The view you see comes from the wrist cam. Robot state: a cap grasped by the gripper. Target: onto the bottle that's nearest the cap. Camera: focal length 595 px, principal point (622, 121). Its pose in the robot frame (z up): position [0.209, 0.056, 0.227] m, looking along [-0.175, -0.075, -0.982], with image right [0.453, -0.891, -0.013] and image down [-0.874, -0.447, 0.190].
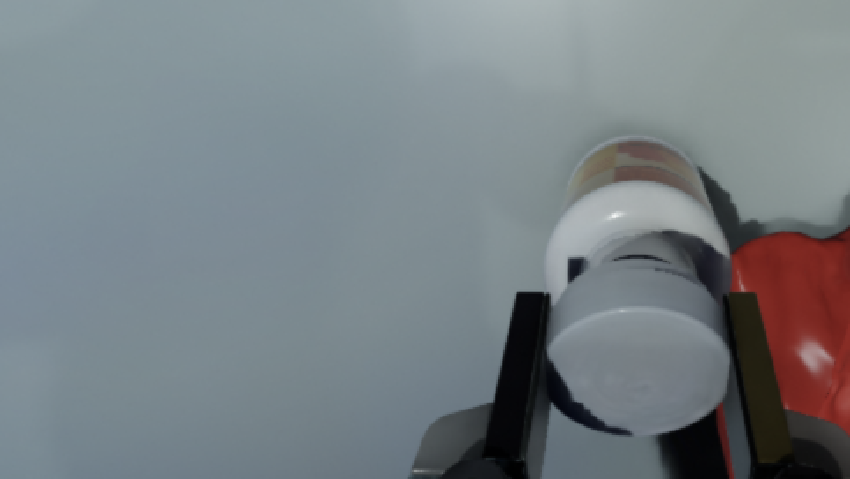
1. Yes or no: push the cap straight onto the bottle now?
No. Tilt the cap's tail end 18.8° closer to the camera, pivoting on its leading end. Move the cap 8 mm farther from the camera. Then push it straight on.

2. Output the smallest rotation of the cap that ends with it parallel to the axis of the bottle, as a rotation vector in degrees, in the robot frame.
[-9, 16, 0]

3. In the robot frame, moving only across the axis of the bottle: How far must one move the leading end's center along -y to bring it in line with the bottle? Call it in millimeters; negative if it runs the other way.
4

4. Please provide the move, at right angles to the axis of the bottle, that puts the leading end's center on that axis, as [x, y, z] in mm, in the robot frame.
[-6.3, -4.3, 0.0]

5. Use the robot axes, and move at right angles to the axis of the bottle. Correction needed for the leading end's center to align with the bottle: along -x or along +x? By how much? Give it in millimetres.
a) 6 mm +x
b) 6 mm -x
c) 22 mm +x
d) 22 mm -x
b
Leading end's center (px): (635, 318)
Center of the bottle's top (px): (638, 313)
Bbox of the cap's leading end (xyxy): [555, 258, 715, 370]
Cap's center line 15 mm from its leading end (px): (637, 376)
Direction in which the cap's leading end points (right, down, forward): [-0.01, -0.50, 0.87]

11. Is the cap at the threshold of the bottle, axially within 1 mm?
No
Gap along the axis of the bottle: 16 mm
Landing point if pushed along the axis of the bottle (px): (634, 285)
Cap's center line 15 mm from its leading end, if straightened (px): (636, 356)
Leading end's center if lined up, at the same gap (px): (639, 349)
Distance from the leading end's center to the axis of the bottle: 8 mm
